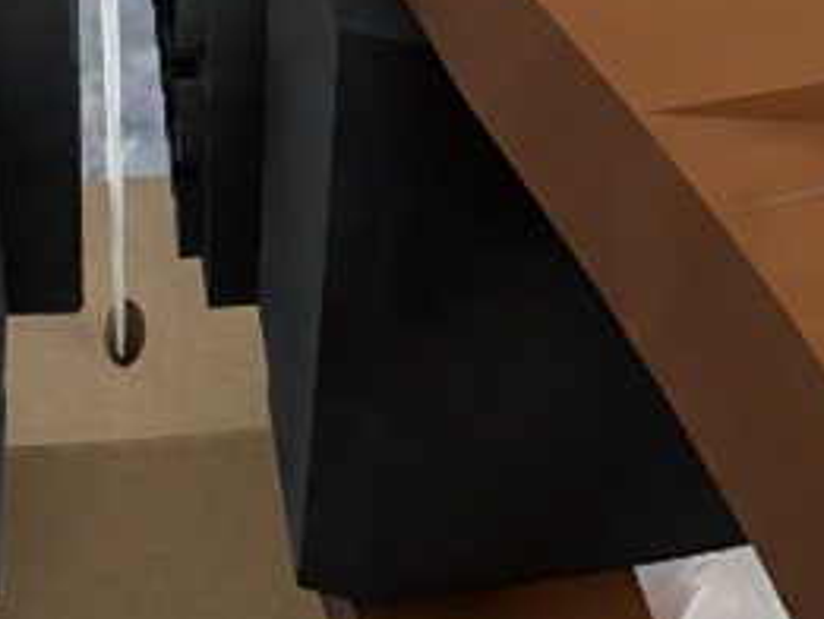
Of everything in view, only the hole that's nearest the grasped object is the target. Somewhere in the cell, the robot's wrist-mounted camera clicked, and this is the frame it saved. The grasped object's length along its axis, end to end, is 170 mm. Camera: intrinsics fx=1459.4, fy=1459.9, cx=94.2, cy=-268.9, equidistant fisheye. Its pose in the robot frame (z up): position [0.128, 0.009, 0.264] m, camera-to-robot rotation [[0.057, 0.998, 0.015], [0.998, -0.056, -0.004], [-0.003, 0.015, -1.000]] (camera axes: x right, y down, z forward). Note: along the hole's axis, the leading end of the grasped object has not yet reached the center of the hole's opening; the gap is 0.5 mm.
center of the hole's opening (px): [125, 332]
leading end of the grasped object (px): [120, 349]
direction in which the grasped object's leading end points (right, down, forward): [0.03, 0.99, 0.11]
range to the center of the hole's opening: 12.3 cm
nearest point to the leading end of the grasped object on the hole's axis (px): [124, 328]
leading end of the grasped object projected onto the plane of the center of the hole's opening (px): [120, 353]

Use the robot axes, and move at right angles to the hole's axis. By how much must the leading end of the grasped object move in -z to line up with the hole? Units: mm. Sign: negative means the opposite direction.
3

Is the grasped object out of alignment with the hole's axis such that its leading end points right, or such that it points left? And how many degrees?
left, 1°

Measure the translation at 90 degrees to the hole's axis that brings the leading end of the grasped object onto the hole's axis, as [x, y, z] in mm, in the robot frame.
[-0.6, 0.4, -2.8]

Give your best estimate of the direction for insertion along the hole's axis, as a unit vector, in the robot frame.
[0.98, 0.00, -0.22]

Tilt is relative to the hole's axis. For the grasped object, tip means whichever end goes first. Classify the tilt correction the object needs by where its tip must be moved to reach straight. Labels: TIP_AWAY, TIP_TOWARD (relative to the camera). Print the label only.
TIP_AWAY

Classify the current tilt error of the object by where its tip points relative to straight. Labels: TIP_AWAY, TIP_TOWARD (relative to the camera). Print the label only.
TIP_TOWARD

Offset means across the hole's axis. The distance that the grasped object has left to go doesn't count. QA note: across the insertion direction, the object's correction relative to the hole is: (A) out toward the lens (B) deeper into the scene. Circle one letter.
B

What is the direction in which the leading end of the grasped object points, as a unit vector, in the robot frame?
[1.00, -0.02, -0.09]
